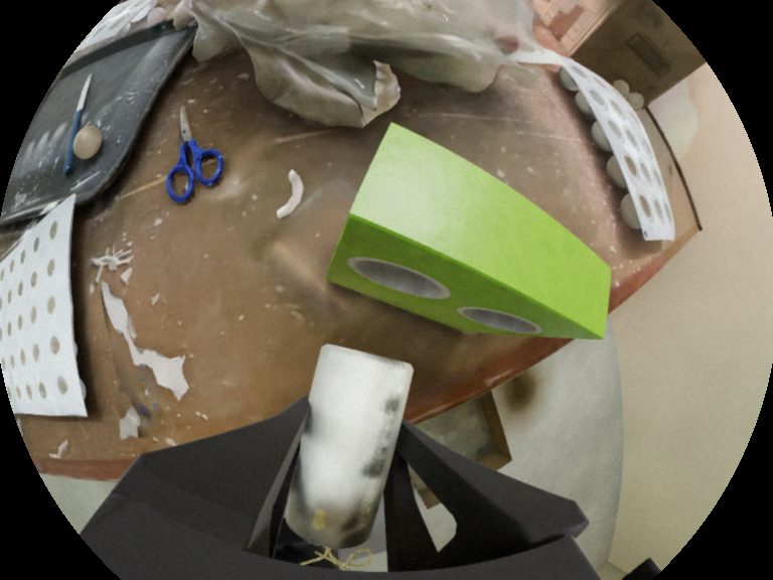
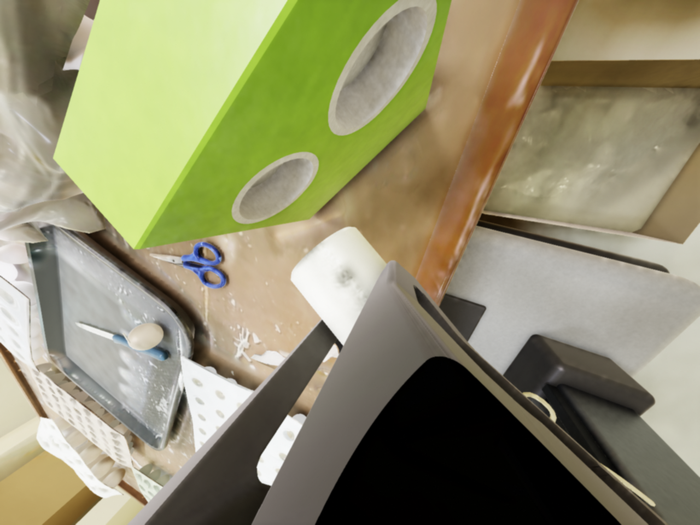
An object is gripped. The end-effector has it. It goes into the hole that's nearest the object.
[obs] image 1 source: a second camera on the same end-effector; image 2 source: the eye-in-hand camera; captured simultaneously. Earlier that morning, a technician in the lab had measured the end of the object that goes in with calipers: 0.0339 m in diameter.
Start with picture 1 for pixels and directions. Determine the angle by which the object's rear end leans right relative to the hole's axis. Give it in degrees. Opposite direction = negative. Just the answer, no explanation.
+5
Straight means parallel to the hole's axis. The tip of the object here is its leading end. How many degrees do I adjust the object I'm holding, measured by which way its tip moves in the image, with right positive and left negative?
5°
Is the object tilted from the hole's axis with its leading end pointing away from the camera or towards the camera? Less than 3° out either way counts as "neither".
away
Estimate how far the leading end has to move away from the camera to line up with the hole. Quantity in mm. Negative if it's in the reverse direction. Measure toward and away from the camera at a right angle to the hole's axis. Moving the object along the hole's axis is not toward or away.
+0.8
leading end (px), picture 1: (368,354)
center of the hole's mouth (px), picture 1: (398,280)
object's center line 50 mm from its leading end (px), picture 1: (338,480)
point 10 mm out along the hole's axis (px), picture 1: (389,305)
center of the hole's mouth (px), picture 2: (279,191)
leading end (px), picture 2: (322,252)
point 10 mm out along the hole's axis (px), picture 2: (295,211)
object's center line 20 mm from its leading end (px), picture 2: (353,289)
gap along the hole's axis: 29.8 mm
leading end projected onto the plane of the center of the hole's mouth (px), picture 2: (276,194)
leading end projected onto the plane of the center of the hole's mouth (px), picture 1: (394,278)
